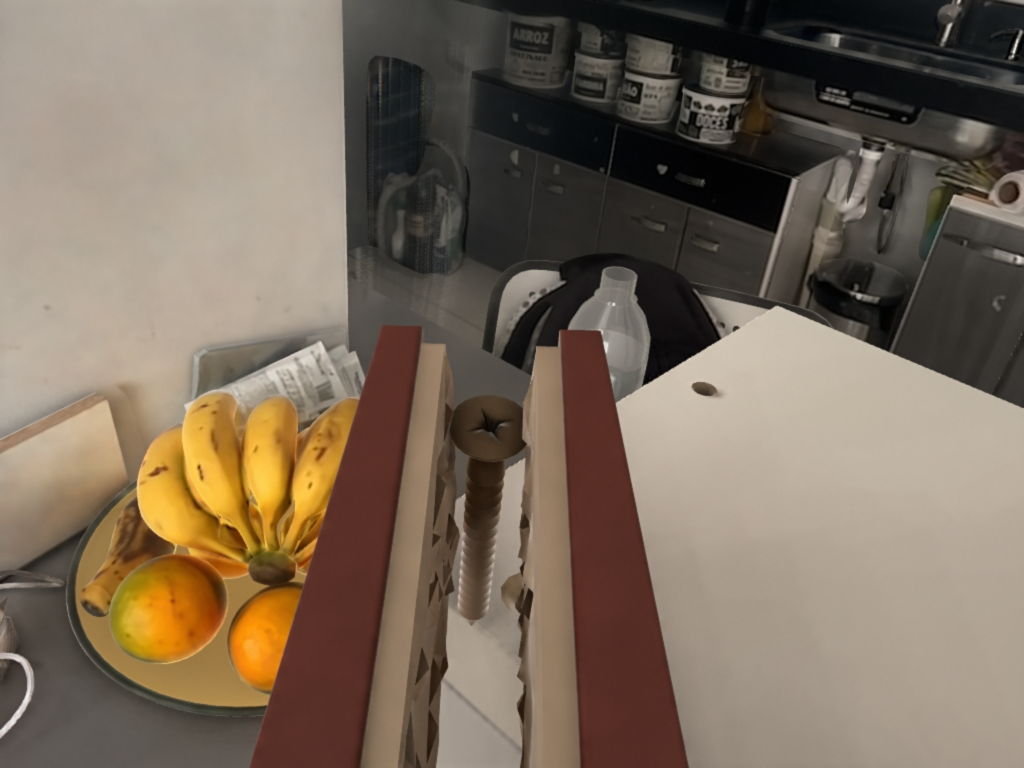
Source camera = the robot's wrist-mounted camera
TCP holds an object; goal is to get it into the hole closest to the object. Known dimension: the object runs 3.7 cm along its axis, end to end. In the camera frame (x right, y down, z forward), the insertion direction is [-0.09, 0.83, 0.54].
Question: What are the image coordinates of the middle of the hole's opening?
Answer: (531, 594)
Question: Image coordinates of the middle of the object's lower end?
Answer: (471, 626)
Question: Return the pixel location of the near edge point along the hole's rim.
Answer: (529, 614)
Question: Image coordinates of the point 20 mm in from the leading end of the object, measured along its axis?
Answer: (480, 532)
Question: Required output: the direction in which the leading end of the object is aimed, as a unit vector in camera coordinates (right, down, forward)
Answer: [-0.08, 0.69, 0.72]
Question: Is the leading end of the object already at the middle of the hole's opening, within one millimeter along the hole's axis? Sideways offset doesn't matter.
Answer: yes
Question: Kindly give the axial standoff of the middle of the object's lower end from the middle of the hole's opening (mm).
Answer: 0.7
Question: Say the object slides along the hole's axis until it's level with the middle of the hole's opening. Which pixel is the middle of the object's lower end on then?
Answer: (470, 630)
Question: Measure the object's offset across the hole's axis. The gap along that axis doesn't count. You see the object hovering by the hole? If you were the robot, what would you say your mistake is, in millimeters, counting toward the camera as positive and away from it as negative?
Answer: +6.9 mm
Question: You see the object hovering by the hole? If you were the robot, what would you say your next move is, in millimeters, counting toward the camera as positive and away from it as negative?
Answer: -6.9 mm
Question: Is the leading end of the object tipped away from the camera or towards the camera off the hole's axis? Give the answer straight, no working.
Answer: away
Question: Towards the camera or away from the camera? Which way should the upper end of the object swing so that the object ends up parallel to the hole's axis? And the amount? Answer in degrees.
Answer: 13.0 degrees away
